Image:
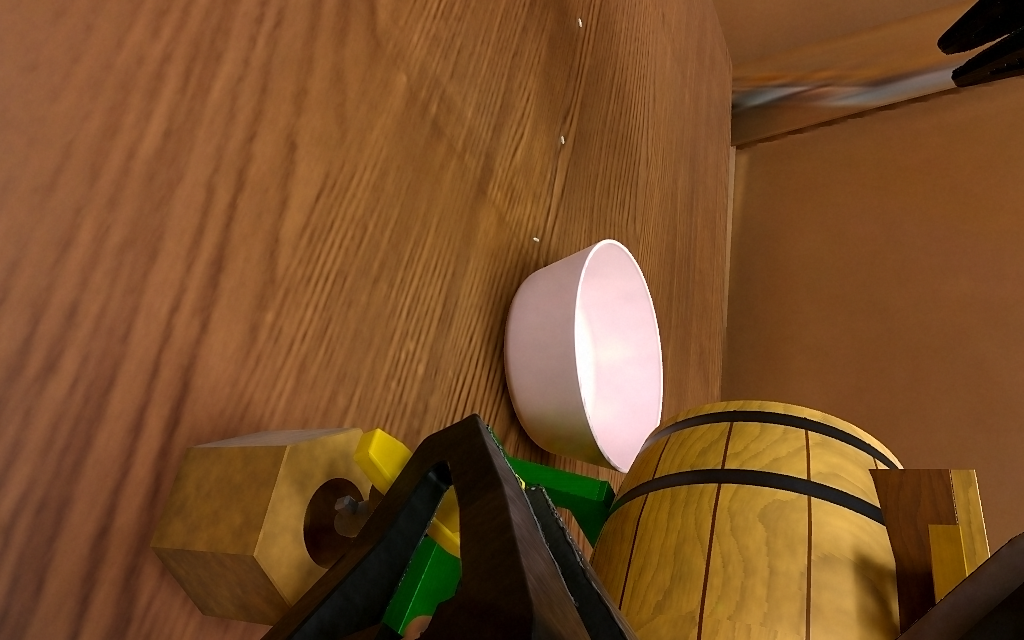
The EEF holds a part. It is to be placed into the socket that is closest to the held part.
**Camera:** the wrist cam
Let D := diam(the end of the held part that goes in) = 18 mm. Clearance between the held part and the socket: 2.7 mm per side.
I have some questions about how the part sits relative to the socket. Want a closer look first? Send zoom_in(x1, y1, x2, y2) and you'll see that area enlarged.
zoom_in(240, 370, 510, 640)
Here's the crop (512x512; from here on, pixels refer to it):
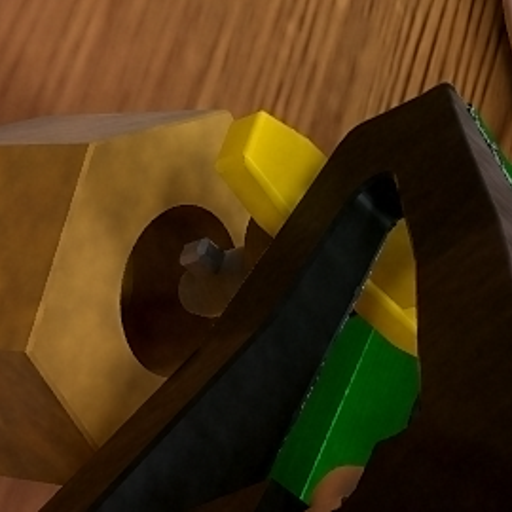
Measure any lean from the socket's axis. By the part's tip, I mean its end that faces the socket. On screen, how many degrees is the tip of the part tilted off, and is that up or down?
14°, down
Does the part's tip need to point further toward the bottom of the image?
No
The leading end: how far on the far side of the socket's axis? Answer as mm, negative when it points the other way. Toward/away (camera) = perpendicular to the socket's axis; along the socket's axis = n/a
-1.5
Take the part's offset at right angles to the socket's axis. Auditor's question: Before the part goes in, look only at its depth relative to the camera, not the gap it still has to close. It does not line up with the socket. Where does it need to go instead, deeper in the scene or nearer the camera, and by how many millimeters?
Deeper in the scene, 1.5 mm
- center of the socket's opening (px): (183, 289)
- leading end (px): (192, 292)
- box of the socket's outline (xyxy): [120, 204, 239, 377]
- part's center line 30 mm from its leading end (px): (359, 241)
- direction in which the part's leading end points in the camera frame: [-0.83, 0.35, 0.44]
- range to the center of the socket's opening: 20.1 cm
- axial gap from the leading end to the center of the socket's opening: 3.2 mm
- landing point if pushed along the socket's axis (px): (175, 291)
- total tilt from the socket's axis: 14 deg
